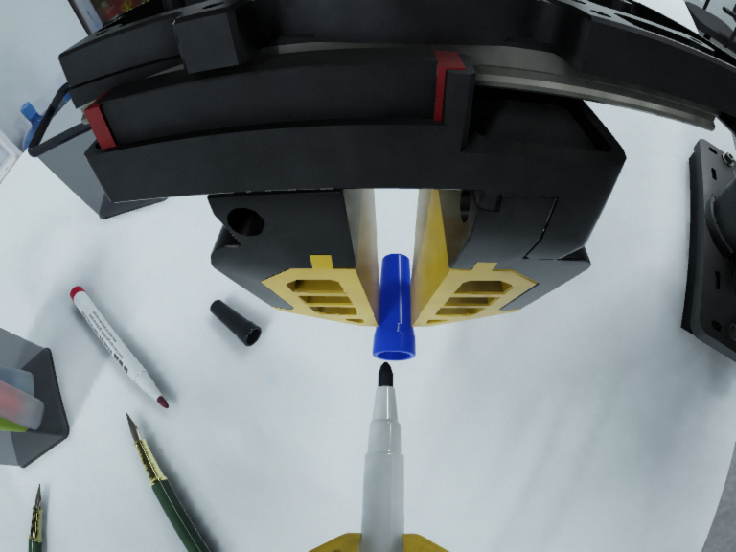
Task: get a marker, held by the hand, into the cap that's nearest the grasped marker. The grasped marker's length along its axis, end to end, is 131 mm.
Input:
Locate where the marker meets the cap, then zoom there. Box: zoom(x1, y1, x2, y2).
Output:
zoom(300, 310, 440, 450)
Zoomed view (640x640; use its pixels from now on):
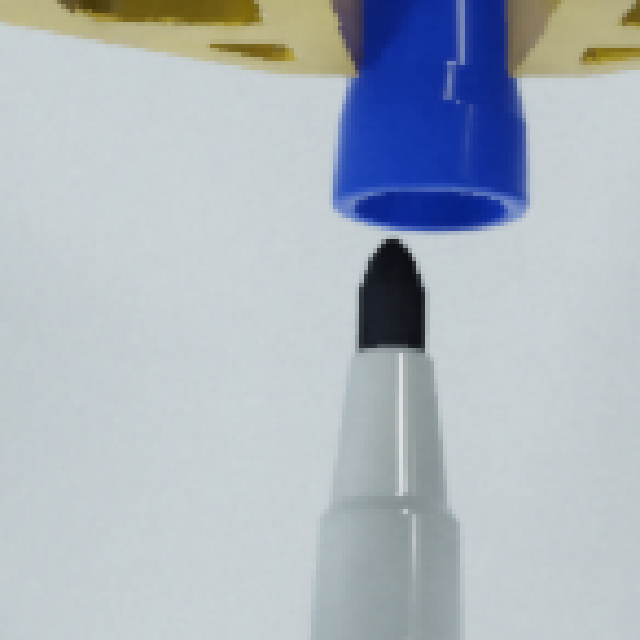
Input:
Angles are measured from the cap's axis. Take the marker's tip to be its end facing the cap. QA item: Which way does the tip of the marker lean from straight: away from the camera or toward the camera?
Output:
The tip leans 8.5° away from the camera.
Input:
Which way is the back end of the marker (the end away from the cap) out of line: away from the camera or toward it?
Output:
Toward it
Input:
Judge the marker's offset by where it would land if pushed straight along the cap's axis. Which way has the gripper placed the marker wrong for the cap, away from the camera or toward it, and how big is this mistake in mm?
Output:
Toward the camera, 2.3 mm.
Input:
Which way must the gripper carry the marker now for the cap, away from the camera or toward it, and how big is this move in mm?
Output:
Away from the camera, 2.3 mm.
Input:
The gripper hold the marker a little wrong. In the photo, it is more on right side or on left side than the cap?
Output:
Left side
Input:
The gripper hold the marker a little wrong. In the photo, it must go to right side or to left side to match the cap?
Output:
Right side
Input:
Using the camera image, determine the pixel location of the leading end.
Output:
(392, 240)
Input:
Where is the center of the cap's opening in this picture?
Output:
(430, 211)
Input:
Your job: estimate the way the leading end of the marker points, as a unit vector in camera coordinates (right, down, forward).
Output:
[0.03, -0.82, 0.57]
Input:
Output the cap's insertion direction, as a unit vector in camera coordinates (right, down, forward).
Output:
[0.05, -0.89, 0.45]
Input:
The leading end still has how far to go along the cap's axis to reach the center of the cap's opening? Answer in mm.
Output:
2.8 mm
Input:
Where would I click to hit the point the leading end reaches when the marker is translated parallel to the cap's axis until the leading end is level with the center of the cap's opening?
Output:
(393, 201)
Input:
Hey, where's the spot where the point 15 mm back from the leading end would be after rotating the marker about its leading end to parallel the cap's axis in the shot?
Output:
(385, 456)
